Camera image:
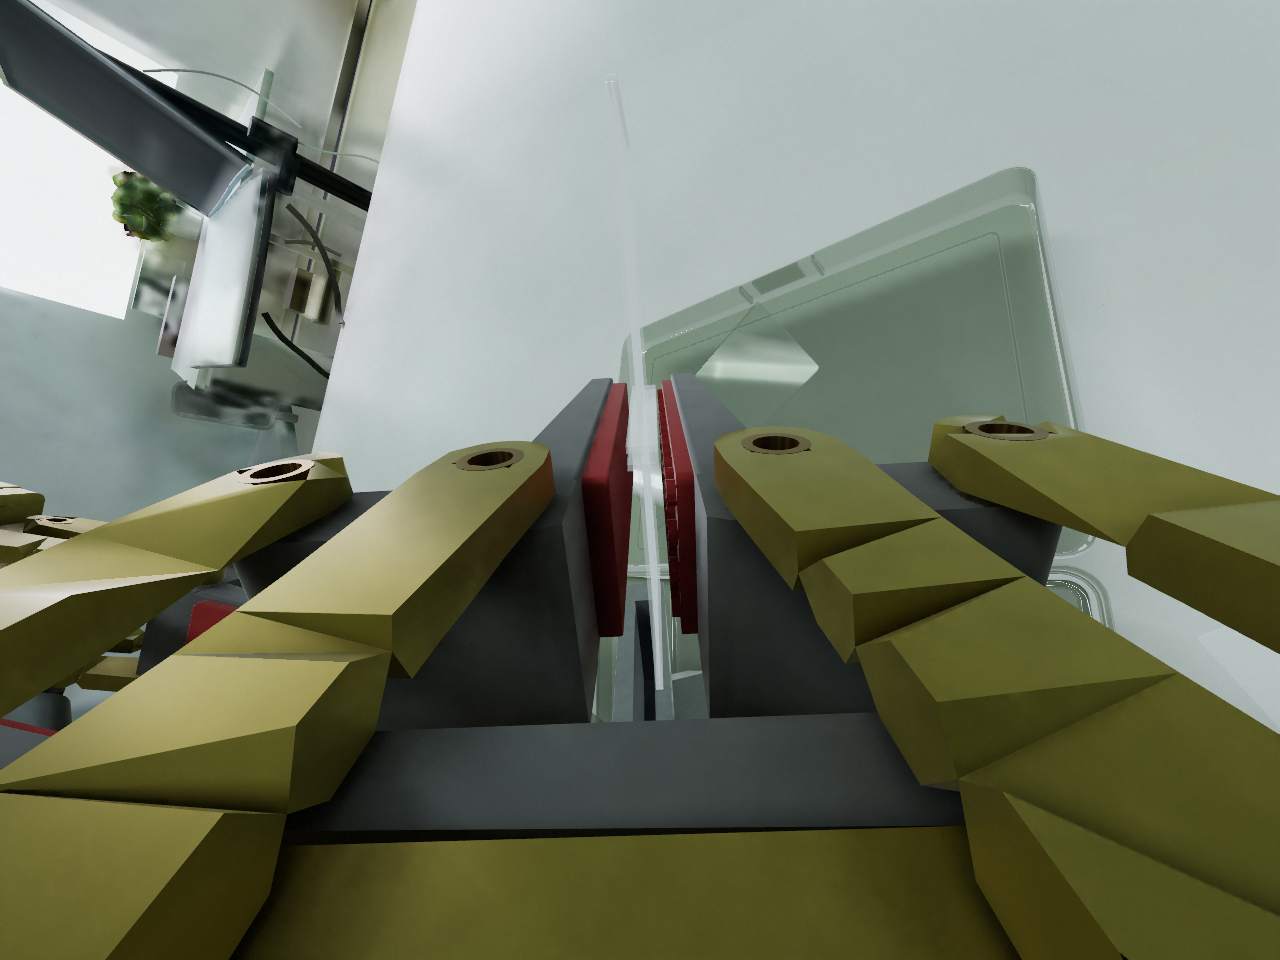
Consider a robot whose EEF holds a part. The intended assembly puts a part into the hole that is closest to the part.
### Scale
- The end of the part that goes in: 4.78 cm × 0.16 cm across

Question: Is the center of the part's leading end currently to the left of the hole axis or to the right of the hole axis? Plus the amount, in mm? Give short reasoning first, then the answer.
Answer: Leading end at (658, 621), hole at (643, 652)
Gap along the axis ≈ 20.1 mm
Pushed straight in, it lands at (663, 679)
Its miss has a component of 17.2 px to the right
Scale that way ≈ 3.44 px/mm
Offset = 17.2 / 3.44 = 5.0 mm
Answer: 5.0 mm right

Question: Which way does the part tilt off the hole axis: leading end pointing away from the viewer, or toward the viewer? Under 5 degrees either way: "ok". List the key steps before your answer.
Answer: If it were straight, the part would be seen about 52° from end-on
It's seen about 51° from end-on
Its back end leans 52 - 51 = 1° toward the viewer, so its leading end points away from the viewer
Answer: ok

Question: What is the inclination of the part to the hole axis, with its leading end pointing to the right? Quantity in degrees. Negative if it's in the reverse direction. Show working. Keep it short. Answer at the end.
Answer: Leading end at (658, 621)
50 mm back along its center line: (644, 443)
If it were straight, that would be at (641, 442)
The difference has a component of 2.9 px to the right
At about 4.43 px/mm, that's 2.9 / 4.43 = 0.7 mm
Its back end leans asin(0.7 / 50) = 1° that way, so its leading end points to the left
Answer: -1

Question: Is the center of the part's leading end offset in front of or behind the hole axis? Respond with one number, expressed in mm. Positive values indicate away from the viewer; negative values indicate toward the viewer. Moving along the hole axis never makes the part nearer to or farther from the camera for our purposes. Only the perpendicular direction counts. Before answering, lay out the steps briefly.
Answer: Leading end at (658, 621), hole at (643, 652)
Gap along the axis ≈ 20.1 mm
Pushed straight in, it lands at (663, 679)
Its miss has a component of 29.1 px toward the viewer
Scale that way ≈ 2.49 px/mm
Offset = 29.1 / 2.49 = 11.7 mm
Answer: -11.7

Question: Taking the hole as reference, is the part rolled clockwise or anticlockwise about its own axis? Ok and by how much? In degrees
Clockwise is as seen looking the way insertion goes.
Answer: 1 degree clockwise

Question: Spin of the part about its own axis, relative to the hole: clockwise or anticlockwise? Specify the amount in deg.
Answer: 1 degree clockwise

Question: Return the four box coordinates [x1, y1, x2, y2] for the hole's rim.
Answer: [632, 599, 655, 725]

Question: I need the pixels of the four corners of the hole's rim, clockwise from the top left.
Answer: (635, 600), (651, 599), (655, 723), (632, 725)

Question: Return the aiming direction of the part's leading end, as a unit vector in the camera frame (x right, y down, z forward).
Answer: [0.08, 0.91, 0.40]

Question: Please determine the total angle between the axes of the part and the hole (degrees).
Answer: 1
